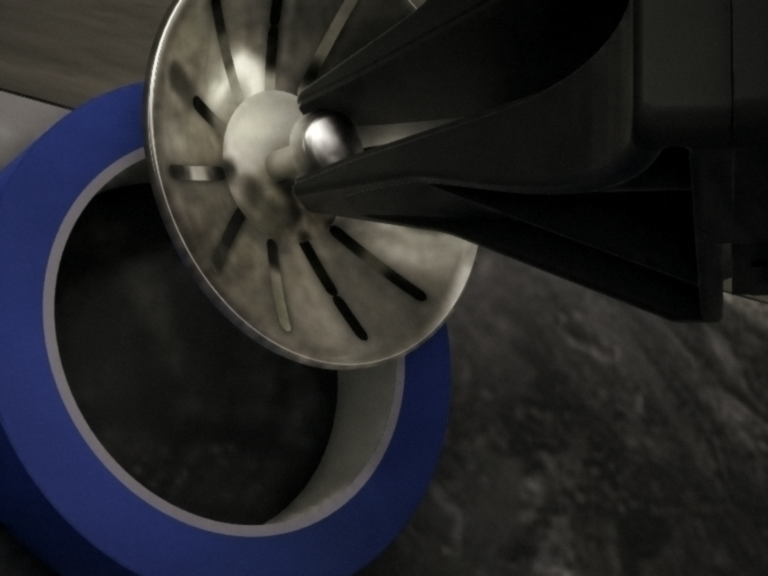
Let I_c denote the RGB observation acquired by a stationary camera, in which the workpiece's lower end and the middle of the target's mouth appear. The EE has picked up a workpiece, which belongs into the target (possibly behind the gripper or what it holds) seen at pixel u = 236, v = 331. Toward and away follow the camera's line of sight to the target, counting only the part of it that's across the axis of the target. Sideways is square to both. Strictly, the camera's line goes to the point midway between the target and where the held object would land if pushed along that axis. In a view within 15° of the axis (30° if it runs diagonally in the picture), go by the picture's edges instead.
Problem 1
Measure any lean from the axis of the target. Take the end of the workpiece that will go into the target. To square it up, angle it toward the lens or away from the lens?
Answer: Away from the lens
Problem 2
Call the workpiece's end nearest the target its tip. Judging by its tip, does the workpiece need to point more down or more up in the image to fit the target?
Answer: down
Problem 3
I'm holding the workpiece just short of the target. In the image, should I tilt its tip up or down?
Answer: Down
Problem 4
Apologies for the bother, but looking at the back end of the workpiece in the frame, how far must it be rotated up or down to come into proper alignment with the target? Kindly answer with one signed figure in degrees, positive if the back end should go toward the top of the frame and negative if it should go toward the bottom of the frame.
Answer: +8°
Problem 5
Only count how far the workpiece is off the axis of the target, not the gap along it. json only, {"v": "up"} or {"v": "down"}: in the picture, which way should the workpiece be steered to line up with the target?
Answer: {"v": "down"}
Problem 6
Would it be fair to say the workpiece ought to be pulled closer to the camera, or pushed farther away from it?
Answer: pulled
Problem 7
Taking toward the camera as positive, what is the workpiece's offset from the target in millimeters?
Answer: -18 mm
